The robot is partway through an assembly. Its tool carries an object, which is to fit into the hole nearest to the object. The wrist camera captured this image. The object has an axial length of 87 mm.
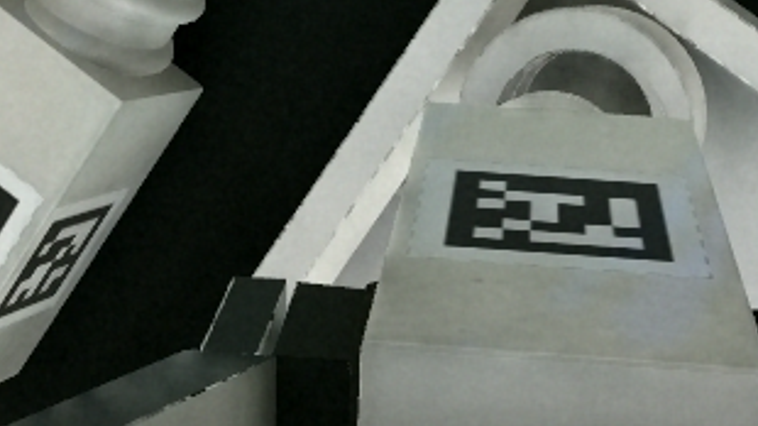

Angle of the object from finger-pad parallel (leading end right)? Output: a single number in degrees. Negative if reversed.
1

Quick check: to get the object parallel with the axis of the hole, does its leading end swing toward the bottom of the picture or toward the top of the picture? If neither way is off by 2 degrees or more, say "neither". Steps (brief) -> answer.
Leading end at (548, 161)
50 mm back along its center line: (549, 323)
If it were straight, that would be at (459, 219)
The difference has a component of 104.5 px toward the bottom of the picture
At about 9.95 px/mm, that's 104.5 / 9.95 = 10.5 mm
Its rear end leans asin(10.5 / 50) = 12° that way, so its leading end points toward the top of the picture
=> Down

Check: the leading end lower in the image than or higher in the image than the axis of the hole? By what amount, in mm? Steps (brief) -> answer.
Leading end at (548, 161), hole at (577, 136)
Gap along the axis ≈ 4.8 mm
Pushed straight in, it lands at (555, 157)
Its miss has a component of 21.3 px toward the bottom of the picture
Scale that way ≈ 7.41 px/mm
Offset = 21.3 / 7.41 = 2.9 mm
=> Lower, 2.9 mm

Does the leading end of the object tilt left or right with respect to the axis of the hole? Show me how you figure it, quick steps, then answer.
Leading end at (548, 161)
50 mm back along its center line: (549, 323)
If it were straight, that would be at (459, 219)
The difference has a component of 86.4 px right
At about 9.88 px/mm, that's 86.4 / 9.88 = 8.7 mm
Its rear end leans asin(8.7 / 50) = 10° that way, so its leading end points left
=> Left
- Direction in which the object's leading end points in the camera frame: [0.04, -0.31, 0.95]
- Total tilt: 16 degrees
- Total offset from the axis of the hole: 4.2 mm
